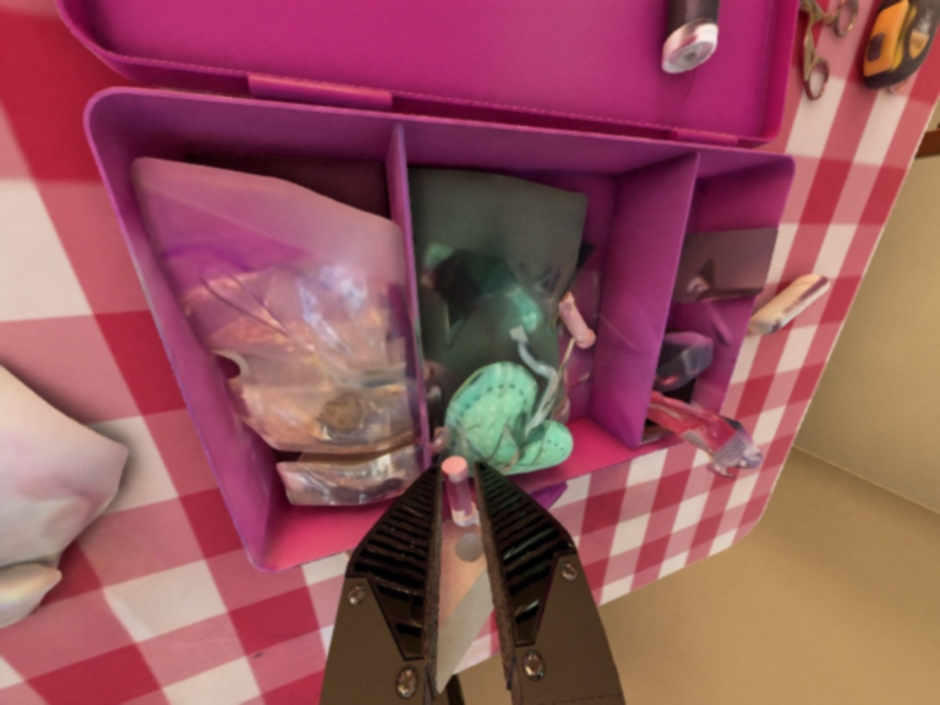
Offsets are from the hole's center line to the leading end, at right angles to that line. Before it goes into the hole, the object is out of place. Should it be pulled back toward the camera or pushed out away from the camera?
Pulled back

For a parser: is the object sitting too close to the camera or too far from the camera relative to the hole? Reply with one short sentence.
It is too far from the camera.

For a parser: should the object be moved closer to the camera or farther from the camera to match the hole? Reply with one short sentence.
It should be moved closer to the camera.
